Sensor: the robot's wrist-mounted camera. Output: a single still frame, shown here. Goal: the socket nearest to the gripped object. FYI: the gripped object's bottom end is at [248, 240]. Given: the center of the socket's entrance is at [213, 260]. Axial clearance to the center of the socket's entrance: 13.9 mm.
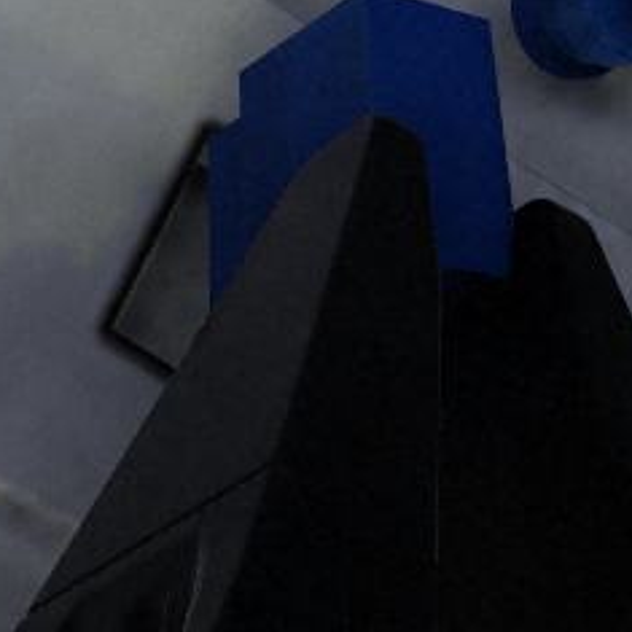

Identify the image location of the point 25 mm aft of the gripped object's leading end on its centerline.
[432, 135]
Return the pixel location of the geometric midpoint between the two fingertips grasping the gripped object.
[418, 187]
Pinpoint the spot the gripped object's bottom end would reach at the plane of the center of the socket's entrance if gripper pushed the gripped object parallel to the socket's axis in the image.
[191, 246]
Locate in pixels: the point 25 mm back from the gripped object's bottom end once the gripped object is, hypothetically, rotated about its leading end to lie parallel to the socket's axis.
[380, 226]
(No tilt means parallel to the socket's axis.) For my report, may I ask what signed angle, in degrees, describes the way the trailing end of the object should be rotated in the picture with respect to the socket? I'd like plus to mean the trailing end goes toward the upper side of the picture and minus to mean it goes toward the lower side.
-14°
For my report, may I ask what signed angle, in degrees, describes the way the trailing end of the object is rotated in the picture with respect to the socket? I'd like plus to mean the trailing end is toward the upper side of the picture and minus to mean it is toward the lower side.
+14°
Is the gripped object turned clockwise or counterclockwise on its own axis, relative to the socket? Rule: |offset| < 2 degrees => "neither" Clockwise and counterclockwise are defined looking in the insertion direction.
counterclockwise
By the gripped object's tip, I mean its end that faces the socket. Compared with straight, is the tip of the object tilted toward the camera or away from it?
The tip is tilted 14° toward the camera.
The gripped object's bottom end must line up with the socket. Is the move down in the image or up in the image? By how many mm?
down, 1.4 mm
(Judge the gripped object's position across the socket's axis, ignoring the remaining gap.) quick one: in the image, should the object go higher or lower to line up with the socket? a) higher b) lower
b
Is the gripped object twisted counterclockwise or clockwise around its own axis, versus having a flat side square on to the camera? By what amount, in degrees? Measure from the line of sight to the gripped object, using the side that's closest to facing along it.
clockwise, 33 degrees
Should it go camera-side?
No.
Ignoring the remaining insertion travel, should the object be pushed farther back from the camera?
Yes.
